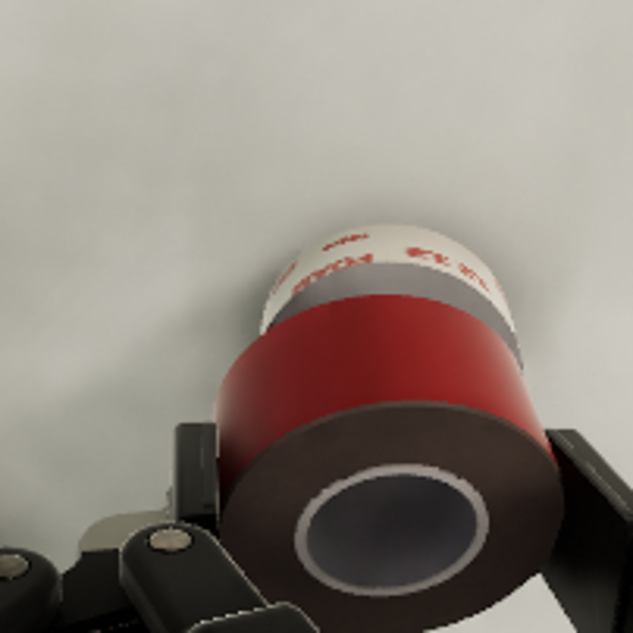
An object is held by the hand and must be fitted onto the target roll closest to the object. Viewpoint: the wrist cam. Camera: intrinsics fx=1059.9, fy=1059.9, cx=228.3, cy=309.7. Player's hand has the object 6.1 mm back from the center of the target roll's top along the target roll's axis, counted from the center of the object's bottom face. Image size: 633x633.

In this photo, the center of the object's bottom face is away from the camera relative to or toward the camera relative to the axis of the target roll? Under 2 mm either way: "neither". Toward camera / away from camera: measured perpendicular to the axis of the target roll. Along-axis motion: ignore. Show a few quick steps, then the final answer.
Leading end at [369, 418], target roll at [386, 381]
Gap along the axis ≈ 6.1 mm
Pushed straight on, it lands at [368, 399]
Its miss has a component of 17.1 px away from the camera
Scale that way ≈ 4.9 px/mm
Offset = 17.1 / 4.9 = 3.5 mm
Final answer: Away

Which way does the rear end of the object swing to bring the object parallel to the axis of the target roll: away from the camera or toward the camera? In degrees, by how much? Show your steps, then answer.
If it were straight, the object would be seen about 33° from end-on
It's seen about 44° from end-on
Its rear end leans 44 - 33 = 11° away from the camera, so its leading end points toward the camera
Final answer: Toward, 11 degrees
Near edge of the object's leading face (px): [368, 292]
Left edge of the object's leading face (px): [213, 434]
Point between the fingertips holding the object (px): [372, 469]
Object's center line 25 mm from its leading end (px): [392, 532]
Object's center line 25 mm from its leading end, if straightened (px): [370, 511]
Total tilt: 13 degrees
